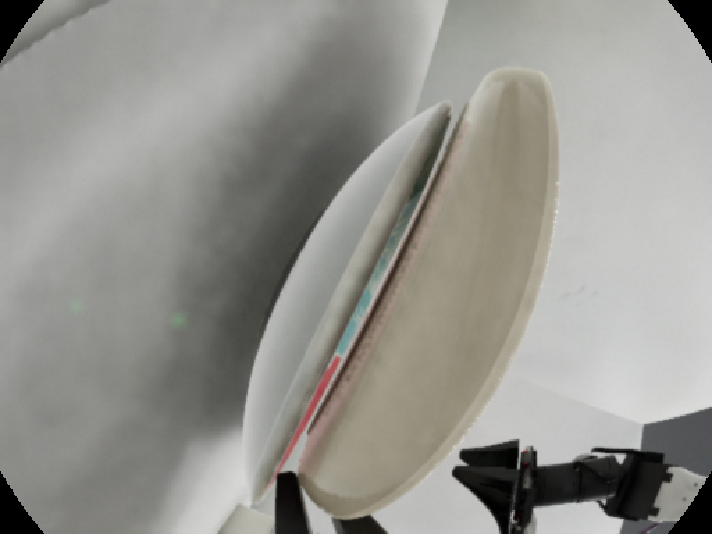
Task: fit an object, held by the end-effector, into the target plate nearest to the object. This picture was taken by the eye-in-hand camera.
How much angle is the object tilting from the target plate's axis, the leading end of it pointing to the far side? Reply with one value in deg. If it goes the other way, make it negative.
-0.3
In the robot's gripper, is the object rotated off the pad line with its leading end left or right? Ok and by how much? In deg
51.5° left
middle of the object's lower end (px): (389, 269)
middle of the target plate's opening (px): (364, 308)
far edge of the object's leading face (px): (385, 277)
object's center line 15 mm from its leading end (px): (416, 282)
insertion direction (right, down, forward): [-0.90, -0.43, 0.11]
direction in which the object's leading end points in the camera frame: [-0.89, -0.43, 0.11]
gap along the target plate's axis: 3 mm
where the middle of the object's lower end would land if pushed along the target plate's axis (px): (383, 266)
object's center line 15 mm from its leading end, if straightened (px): (416, 282)
